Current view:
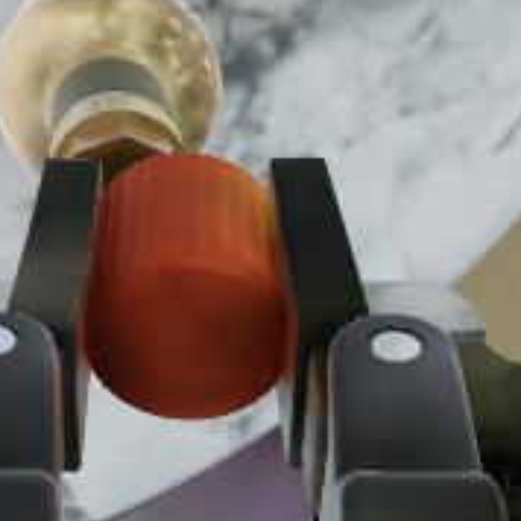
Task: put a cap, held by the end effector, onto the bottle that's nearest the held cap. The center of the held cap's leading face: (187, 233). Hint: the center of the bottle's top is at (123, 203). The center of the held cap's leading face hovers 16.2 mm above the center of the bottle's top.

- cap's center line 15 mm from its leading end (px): (186, 303)
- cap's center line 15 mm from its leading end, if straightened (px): (200, 273)
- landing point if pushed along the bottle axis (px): (175, 198)
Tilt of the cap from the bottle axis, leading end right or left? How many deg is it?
9 degrees right
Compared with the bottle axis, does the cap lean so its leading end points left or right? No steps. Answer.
right
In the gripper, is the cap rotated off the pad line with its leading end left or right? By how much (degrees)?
1 degree right
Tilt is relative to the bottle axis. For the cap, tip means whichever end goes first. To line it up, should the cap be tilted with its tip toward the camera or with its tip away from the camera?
Tilt it 13° with its tip away from the camera.
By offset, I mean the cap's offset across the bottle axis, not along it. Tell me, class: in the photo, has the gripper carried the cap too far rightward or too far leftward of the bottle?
It has carried it too far rightward.
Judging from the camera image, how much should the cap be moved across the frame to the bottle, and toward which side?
7.0 mm toward the left
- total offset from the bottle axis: 7.1 mm
